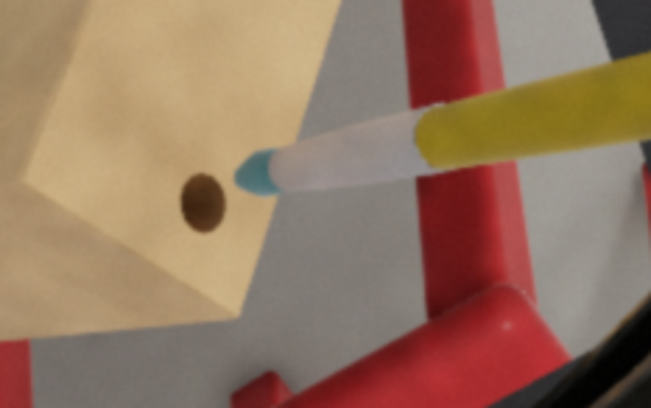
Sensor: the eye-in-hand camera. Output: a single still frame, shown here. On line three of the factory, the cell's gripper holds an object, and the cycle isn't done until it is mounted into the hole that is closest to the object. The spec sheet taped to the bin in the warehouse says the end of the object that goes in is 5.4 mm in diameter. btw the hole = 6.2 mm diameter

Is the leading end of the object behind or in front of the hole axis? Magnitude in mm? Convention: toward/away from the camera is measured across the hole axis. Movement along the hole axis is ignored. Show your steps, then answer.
Leading end at (242, 177), hole at (203, 203)
Gap along the axis ≈ 11.3 mm
Pushed straight in, it lands at (168, 189)
Its miss has a component of 32.6 px toward the viewer
Scale that way ≈ 7.47 px/mm
Offset = 32.6 / 7.47 = 4.4 mm
Answer: 4.4 mm in front
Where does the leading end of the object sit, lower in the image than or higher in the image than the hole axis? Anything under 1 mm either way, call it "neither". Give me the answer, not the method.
Higher
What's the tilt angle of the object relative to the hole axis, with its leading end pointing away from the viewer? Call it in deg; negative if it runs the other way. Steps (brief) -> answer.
If it were straight, the object would be seen about 42° from end-on
It's seen about 22° from end-on
Its rear end leans 42 - 22 = 20° toward the viewer, so its leading end points away from the viewer
Answer: 20
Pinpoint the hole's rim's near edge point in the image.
(180, 206)
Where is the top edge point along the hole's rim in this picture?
(199, 173)
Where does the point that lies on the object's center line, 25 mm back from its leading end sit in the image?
(346, 156)
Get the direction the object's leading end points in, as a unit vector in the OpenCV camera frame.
[-0.46, 0.23, 0.86]
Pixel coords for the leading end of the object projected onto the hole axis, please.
(277, 191)
